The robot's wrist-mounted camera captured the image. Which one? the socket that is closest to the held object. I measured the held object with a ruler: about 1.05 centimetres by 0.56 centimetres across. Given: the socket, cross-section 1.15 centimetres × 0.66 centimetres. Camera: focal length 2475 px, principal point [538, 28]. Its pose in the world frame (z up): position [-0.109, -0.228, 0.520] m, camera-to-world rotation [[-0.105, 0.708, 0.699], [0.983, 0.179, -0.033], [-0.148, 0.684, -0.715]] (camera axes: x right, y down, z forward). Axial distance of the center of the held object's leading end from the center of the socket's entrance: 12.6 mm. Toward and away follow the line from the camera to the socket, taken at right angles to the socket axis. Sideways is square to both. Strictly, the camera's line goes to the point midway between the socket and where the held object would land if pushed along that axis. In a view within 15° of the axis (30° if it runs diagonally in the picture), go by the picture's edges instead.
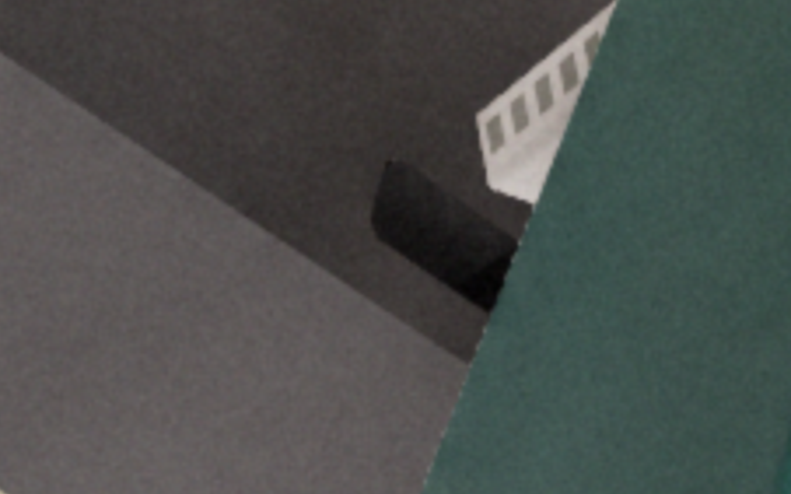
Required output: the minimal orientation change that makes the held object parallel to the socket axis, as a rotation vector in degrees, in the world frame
[3, 5, 0]

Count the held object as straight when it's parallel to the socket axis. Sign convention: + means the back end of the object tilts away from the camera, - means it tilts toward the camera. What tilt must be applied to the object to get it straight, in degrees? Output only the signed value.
-5

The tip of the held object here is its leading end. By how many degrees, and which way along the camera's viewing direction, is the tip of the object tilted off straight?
5° toward the camera

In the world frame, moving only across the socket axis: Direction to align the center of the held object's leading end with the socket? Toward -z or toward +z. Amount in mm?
-z, 4 mm

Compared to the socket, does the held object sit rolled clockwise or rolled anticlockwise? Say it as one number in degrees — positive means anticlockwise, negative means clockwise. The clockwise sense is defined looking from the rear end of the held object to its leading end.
19

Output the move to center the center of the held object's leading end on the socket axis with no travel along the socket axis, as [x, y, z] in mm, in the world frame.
[1.4, 2.0, -4.3]

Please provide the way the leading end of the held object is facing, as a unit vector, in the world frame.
[0.82, -0.56, 0.10]

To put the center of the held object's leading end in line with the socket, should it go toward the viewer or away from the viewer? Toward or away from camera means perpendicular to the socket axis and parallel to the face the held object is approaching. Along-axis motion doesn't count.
away

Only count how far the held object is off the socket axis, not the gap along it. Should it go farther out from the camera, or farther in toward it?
Farther out from the camera, 5 mm.

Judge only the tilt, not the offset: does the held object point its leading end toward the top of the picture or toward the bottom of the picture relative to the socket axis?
down

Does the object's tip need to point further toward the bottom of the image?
No

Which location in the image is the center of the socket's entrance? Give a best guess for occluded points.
[450, 240]

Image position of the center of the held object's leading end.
[543, 178]

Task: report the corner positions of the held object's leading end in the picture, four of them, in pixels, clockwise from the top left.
[465, 111], [602, 165], [619, 245], [480, 193]

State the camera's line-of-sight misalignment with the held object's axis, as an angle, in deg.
56°

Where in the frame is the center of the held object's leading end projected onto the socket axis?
[586, 146]

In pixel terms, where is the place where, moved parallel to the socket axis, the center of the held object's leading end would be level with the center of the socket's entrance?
[405, 273]
